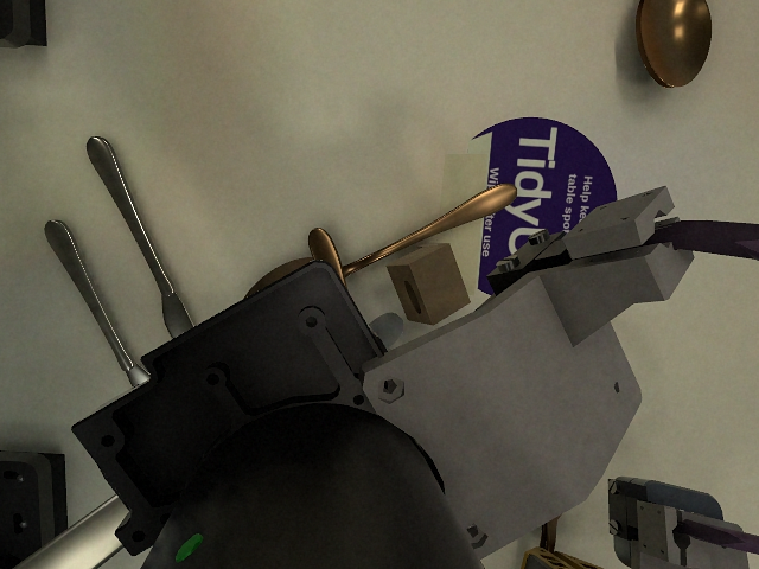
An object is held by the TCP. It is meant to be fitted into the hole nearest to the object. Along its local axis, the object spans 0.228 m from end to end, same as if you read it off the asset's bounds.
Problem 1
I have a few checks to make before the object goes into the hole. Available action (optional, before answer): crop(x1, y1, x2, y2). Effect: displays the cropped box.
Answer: crop(340, 260, 460, 380)
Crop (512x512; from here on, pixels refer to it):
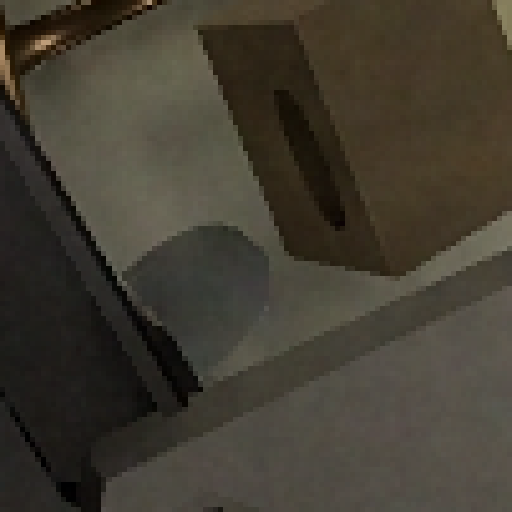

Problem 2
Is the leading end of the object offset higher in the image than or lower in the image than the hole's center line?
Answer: lower

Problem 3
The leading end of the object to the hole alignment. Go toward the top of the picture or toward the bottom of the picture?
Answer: up

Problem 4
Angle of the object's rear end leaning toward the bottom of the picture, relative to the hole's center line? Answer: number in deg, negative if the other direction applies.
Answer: 6

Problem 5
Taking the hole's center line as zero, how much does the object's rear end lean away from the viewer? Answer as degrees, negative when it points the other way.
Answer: -3

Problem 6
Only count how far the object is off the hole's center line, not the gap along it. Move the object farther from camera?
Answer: No

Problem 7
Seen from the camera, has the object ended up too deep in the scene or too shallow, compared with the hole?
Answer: Too deep
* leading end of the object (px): (258, 253)
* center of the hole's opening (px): (309, 159)
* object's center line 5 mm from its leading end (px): (229, 274)
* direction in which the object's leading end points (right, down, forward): [0.75, -0.49, 0.45]
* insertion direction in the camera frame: [0.82, -0.42, 0.40]
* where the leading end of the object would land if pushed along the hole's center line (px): (317, 219)
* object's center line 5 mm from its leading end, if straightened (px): (226, 271)
